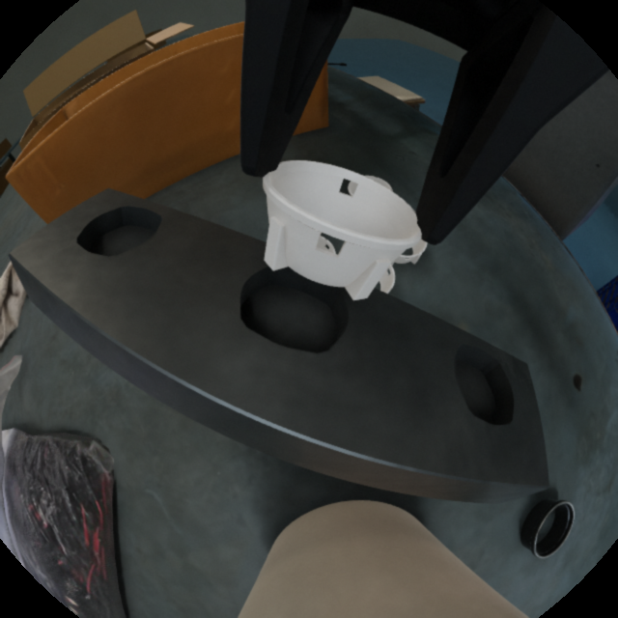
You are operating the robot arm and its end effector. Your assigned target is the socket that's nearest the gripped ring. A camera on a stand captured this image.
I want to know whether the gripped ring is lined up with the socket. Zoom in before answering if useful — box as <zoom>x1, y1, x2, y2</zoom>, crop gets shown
<zoom>170, 130, 460, 420</zoom>
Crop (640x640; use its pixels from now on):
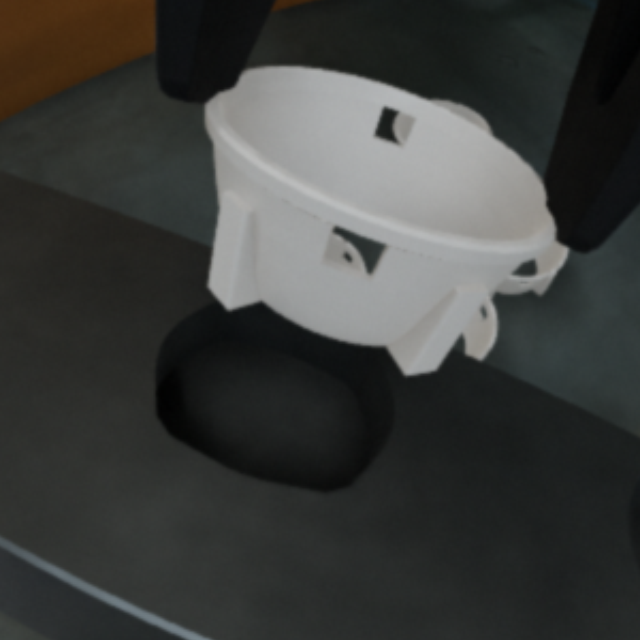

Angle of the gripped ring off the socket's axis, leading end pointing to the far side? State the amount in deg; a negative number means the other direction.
+2

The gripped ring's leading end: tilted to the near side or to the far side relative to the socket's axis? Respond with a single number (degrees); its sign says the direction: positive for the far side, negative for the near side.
+2
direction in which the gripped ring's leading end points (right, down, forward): [-0.26, 0.64, 0.72]
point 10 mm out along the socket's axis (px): [298, 328]

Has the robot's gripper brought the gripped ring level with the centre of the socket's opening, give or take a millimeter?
no
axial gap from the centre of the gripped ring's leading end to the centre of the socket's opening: 21.5 mm
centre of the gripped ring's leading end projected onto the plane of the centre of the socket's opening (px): [296, 386]
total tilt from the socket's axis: 2°
